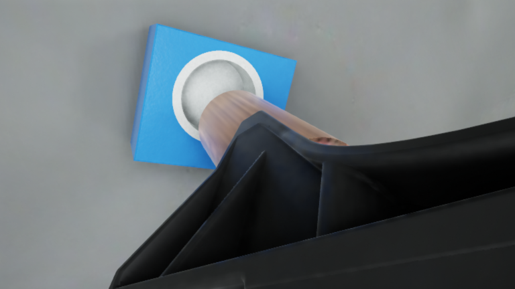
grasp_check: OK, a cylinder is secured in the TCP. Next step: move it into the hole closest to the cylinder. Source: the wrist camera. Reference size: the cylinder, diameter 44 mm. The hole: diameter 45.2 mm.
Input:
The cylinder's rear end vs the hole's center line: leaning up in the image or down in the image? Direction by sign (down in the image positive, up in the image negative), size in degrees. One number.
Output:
2
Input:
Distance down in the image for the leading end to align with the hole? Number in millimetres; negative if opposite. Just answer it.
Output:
-16
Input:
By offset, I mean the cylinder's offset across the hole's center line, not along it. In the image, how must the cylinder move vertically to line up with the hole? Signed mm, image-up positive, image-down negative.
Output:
+16 mm
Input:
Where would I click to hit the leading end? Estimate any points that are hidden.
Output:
(235,127)
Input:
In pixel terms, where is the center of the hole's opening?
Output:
(220,99)
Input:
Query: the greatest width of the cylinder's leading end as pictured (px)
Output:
75
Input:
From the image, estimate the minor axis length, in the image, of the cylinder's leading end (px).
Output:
70
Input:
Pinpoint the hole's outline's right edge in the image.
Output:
(255,96)
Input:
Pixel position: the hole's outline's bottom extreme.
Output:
(221,136)
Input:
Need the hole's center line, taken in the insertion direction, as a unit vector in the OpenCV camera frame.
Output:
[-0.37, -0.27, 0.89]
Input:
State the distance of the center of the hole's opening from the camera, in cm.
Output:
21.0 cm
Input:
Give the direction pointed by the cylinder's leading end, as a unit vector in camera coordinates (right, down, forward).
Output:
[-0.33, -0.30, 0.89]
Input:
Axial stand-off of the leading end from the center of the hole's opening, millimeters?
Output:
8 mm
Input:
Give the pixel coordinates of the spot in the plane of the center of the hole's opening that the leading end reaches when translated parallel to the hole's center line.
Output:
(231,124)
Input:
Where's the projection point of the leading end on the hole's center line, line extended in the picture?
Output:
(223,101)
